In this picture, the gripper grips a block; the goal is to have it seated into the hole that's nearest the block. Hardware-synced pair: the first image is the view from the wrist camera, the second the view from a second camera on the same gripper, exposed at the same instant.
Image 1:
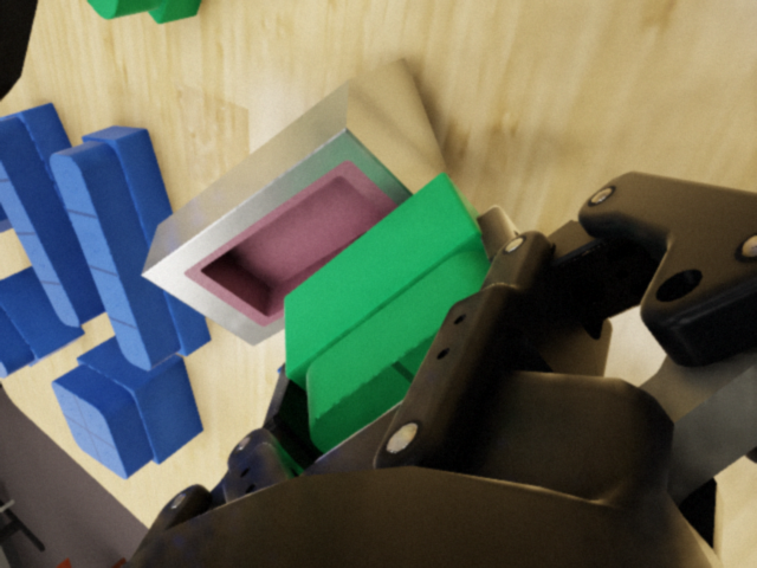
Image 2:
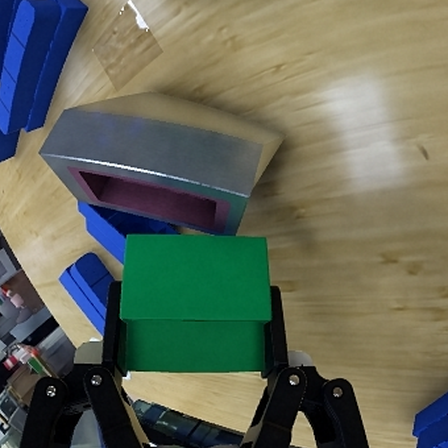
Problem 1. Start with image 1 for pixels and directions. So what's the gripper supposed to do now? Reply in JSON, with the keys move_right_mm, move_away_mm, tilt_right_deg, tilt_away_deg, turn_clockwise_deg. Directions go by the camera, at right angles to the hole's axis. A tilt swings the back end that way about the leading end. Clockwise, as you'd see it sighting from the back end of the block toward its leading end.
{"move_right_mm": -29.3, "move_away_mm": 7.6, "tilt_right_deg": -6, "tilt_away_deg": 16, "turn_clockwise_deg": -1}
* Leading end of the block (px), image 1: (392, 269)
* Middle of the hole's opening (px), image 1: (300, 253)
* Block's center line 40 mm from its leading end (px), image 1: (415, 347)
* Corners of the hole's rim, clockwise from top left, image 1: (199, 270), (340, 174), (407, 236), (268, 317)
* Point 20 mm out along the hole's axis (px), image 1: (295, 299)
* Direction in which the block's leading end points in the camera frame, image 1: [-0.13, -0.52, 0.84]
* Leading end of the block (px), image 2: (195, 248)
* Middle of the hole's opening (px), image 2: (148, 199)
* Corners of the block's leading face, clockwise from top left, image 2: (126, 233), (267, 237), (252, 262), (136, 259)
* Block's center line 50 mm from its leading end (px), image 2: (195, 353)
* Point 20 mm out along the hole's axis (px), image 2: (133, 239)
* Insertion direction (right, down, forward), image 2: [0.27, -0.95, 0.16]
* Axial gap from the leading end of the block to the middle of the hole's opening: 12.7 mm
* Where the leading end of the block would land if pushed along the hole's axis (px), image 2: (203, 225)
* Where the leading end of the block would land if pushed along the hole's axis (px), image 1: (391, 241)
